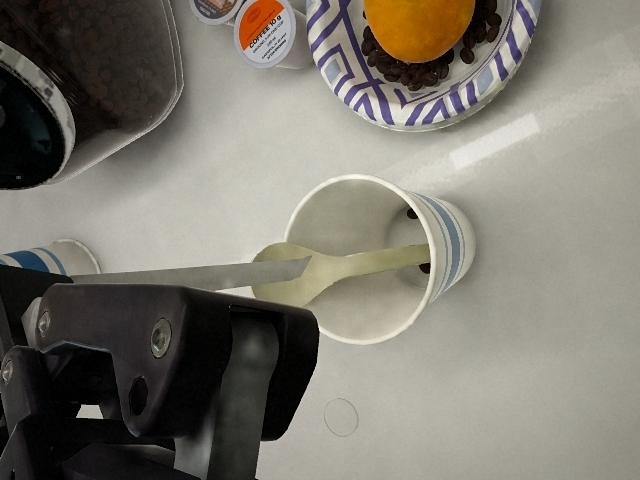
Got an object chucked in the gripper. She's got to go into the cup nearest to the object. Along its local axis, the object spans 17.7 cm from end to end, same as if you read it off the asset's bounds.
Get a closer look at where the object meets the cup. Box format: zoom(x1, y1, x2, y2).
zoom(210, 120, 530, 440)
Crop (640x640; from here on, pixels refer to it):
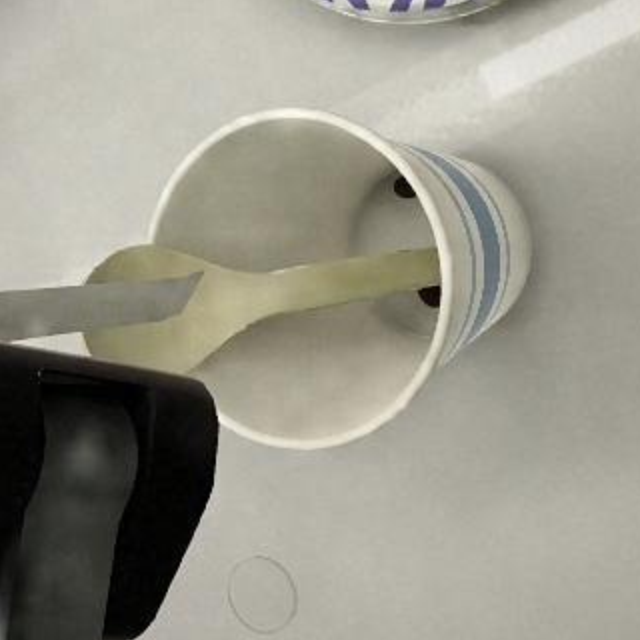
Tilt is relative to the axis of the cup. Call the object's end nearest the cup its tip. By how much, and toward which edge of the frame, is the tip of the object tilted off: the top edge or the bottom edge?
3° toward the bottom edge
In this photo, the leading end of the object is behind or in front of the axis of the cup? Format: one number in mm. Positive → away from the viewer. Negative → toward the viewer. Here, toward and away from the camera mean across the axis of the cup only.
7.9
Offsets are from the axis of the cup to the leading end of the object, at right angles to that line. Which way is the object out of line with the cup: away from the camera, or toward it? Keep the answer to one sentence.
It is out of line away from the camera.
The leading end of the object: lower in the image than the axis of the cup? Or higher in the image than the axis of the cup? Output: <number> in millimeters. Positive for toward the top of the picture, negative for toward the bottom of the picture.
1.4
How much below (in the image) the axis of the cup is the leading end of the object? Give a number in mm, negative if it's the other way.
-1.4
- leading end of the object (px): (192, 293)
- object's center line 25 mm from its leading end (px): (135, 298)
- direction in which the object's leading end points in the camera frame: [0.50, -0.02, 0.87]
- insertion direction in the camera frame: [0.49, -0.06, 0.87]
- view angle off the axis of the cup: 27 degrees
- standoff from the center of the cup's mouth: 34.9 mm
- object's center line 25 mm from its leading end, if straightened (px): (135, 303)
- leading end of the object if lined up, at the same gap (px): (221, 293)
